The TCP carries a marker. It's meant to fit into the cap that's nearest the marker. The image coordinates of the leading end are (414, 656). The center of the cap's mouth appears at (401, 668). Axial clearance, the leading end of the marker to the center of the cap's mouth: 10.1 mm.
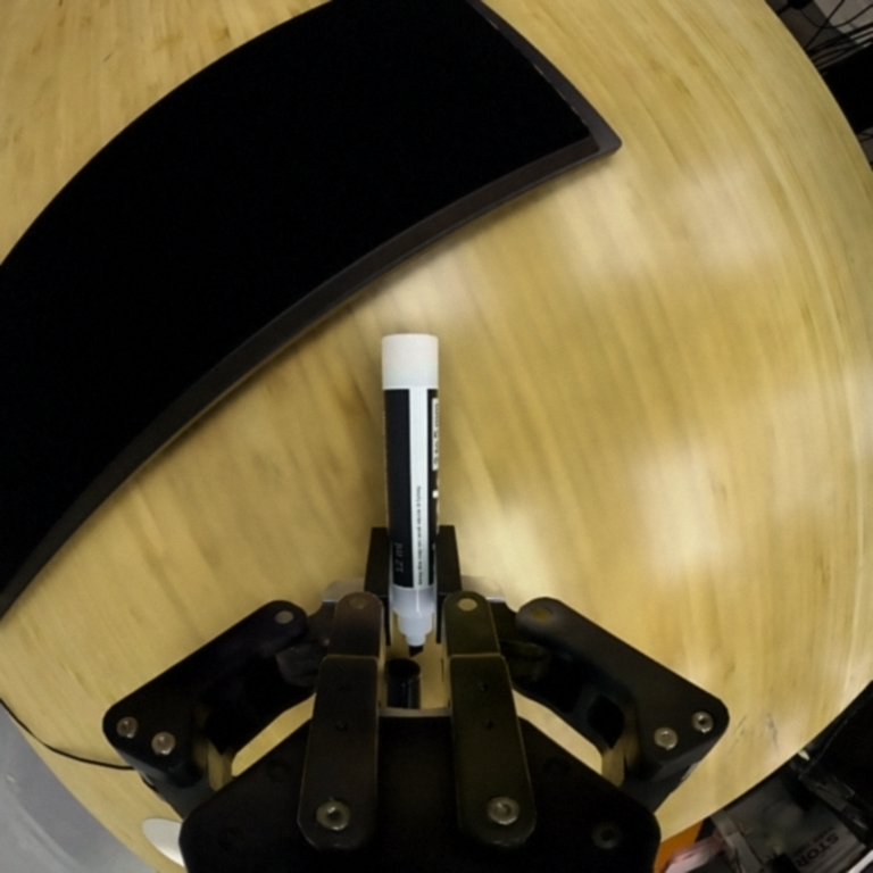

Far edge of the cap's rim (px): (402, 659)
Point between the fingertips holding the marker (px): (413, 550)
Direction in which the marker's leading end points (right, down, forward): [0.01, 1.00, 0.09]
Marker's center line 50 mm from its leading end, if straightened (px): (422, 531)
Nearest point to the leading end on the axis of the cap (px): (402, 647)
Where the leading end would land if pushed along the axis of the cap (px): (412, 676)
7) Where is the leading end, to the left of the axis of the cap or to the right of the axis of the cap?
Right
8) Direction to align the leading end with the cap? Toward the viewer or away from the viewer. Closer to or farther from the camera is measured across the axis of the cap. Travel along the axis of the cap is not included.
Away
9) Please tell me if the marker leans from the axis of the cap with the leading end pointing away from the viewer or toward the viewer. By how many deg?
Toward, 0.3°
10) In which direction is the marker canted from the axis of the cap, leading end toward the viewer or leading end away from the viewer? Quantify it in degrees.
Toward, 0.3°
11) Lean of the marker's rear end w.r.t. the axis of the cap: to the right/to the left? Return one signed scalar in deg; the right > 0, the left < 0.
-4.9
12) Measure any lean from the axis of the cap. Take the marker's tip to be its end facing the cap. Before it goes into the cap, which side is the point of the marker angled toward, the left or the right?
It's angled toward the right.
